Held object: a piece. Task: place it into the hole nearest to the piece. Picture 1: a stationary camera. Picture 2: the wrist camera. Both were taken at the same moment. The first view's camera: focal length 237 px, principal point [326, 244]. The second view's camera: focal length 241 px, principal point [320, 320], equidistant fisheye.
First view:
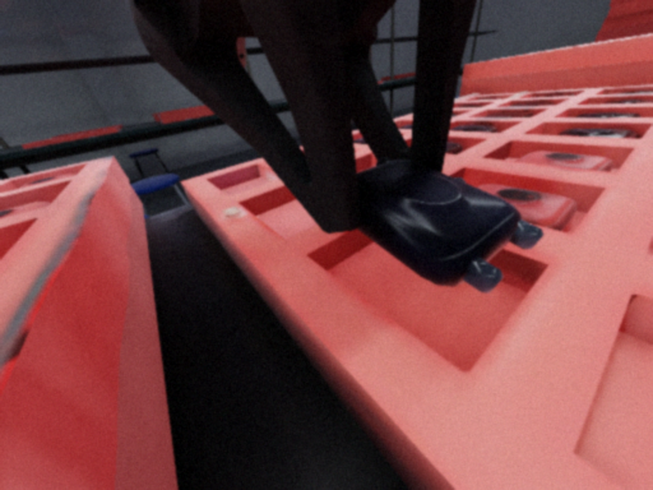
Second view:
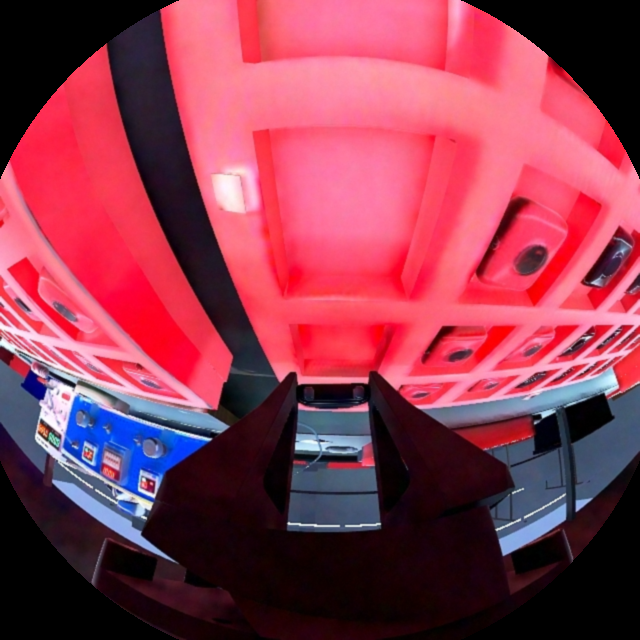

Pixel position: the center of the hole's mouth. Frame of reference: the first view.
[412, 259]

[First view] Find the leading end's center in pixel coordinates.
[414, 220]

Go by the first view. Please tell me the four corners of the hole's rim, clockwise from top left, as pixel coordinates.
[304, 256], [388, 209], [551, 264], [466, 376]

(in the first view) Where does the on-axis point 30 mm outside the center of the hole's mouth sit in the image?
[419, 172]

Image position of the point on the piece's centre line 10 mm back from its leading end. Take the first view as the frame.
[425, 189]

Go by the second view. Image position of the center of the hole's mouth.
[340, 355]

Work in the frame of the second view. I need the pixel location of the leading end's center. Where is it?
[332, 388]

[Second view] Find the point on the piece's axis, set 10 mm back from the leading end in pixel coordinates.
[332, 407]

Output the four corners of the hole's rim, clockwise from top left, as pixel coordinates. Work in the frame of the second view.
[287, 322], [398, 324], [375, 377], [301, 375]

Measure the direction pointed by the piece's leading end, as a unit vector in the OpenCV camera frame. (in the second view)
[0.00, -0.92, 0.38]

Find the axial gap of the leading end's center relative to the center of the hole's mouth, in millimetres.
17.7 mm

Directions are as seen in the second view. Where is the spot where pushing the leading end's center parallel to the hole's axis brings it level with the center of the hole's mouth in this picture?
[333, 357]

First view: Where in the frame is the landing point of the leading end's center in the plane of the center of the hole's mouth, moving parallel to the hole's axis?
[410, 268]

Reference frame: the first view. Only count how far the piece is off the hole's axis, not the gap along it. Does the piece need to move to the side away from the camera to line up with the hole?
Yes

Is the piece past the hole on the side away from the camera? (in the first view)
No

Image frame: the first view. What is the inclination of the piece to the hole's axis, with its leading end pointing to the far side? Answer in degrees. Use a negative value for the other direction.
5

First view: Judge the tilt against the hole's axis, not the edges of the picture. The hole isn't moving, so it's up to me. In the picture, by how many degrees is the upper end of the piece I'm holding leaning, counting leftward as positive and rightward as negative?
-12°

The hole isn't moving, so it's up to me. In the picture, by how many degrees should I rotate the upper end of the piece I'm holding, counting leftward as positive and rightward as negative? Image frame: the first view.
12°

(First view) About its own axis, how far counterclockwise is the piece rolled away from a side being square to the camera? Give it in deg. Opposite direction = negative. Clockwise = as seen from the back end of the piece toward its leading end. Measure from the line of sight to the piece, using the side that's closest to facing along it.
-26

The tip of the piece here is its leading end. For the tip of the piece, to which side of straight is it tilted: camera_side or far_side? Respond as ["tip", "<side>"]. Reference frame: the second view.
["tip", "camera_side"]

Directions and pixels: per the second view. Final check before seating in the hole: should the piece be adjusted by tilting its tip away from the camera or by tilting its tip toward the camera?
It should be adjusted by tilting its tip 13° away from the camera.
